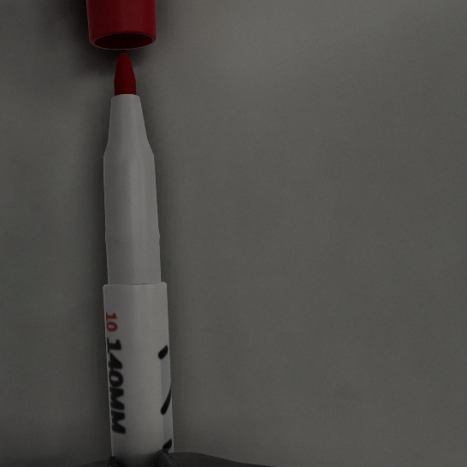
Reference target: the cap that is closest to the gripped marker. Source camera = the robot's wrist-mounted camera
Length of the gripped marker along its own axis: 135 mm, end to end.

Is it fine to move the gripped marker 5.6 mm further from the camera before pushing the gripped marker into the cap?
Not yet. Swing the gripped marker's rear end 7 degrees further from the camera, pivoting on its leading end. Then make that move, and push it straight in.
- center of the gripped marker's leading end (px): x=123, y=53
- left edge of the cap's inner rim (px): x=94, y=42
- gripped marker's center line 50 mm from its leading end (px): x=139, y=375
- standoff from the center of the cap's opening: 3.0 mm
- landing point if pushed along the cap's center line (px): x=122, y=31
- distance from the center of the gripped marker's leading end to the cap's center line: 5.6 mm
